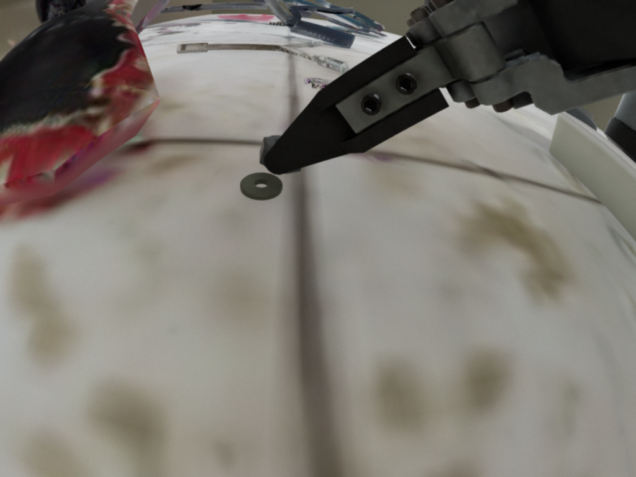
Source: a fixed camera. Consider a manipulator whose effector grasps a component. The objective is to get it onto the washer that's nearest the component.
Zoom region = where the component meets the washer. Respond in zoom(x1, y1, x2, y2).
zoom(210, 130, 330, 250)
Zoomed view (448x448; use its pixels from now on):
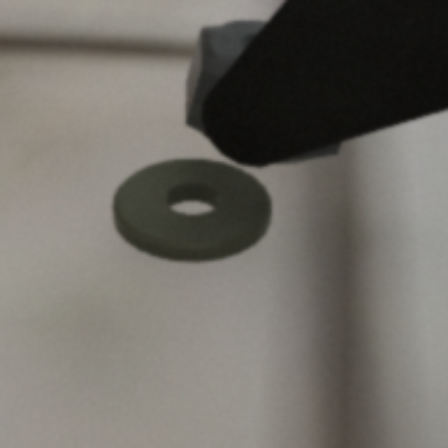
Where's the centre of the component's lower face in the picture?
(258, 123)
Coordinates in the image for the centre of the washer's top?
(192, 198)
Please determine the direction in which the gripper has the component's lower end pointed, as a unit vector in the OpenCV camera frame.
[-0.34, 0.68, 0.65]
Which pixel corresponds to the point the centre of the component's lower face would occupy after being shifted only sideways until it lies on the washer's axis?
(194, 139)
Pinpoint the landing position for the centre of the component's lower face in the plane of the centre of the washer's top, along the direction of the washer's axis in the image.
(253, 181)
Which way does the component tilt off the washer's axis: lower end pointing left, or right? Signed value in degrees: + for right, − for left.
-12
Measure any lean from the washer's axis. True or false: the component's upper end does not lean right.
false
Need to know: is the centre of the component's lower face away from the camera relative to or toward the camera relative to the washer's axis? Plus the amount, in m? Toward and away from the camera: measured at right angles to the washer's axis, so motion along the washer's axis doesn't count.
away, 0.0035 m
